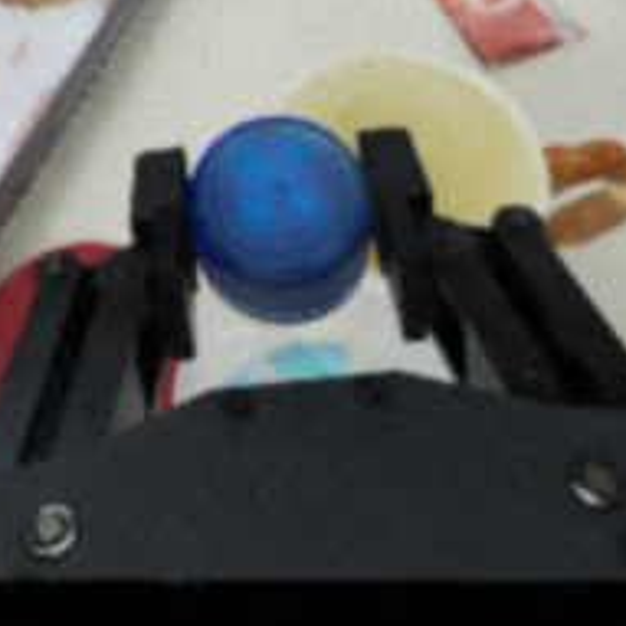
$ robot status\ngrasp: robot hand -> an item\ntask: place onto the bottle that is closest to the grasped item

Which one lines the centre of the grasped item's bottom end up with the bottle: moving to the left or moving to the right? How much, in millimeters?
6 mm right
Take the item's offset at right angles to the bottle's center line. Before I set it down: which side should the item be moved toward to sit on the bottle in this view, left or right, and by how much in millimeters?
Right, 6 millimeters
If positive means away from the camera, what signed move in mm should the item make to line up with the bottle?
-7 mm
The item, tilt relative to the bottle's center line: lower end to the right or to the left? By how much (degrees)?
0.3 degrees right
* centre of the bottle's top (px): (316, 327)
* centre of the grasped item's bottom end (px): (281, 237)
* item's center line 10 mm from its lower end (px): (279, 211)
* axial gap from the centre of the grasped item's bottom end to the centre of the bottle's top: 23 mm
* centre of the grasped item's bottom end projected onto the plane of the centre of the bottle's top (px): (286, 293)
